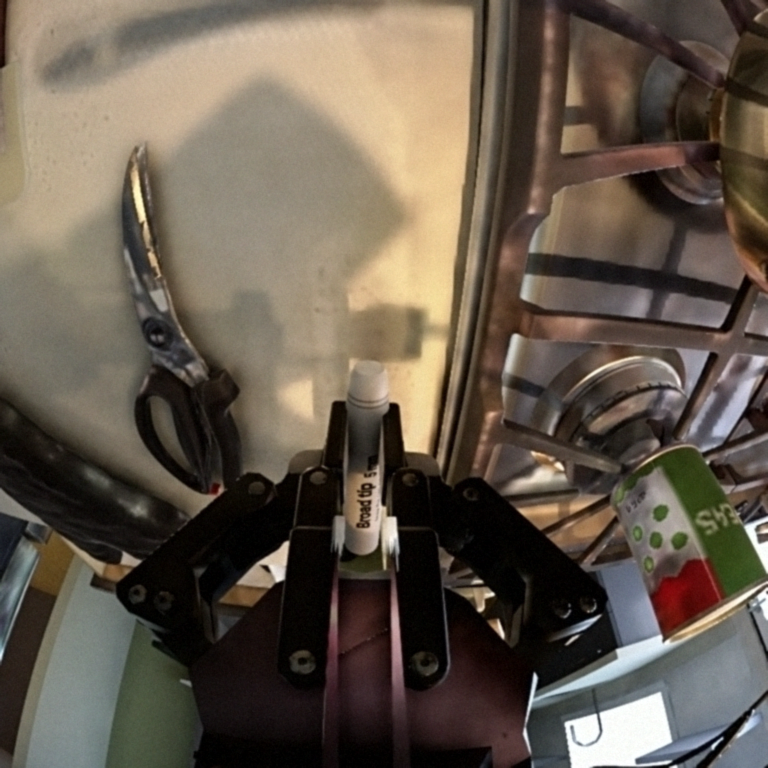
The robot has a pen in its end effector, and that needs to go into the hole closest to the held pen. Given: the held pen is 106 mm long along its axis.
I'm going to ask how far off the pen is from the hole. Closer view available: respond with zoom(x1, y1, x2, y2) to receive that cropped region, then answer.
zoom(280, 460, 450, 630)
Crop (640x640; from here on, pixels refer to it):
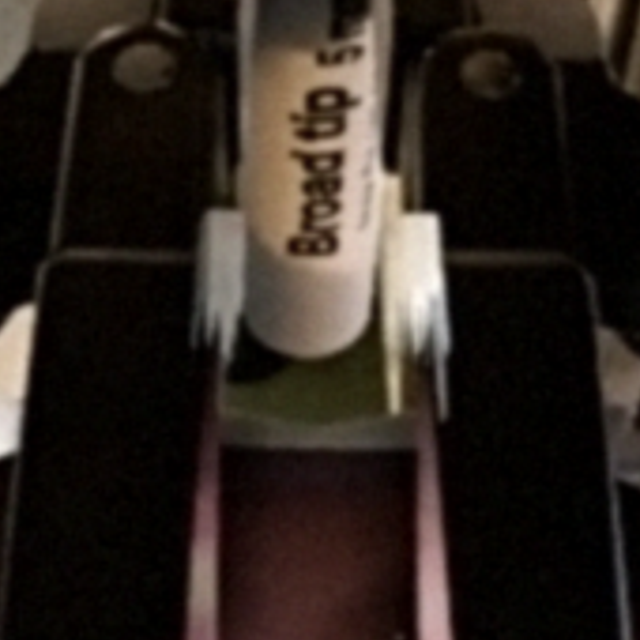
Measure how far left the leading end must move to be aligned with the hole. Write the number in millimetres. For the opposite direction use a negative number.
+9.9
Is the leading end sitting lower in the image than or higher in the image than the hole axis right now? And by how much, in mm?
higher, 1.8 mm
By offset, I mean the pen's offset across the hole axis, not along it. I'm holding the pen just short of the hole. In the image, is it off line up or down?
up
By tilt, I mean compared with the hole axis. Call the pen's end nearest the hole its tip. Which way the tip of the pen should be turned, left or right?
It should be turned to the right.
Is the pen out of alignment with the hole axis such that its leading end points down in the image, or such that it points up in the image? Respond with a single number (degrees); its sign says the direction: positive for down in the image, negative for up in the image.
+28
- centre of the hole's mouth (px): [239, 321]
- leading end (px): [305, 305]
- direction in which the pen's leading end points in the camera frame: [-0.06, 0.84, 0.53]
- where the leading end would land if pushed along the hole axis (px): [307, 310]
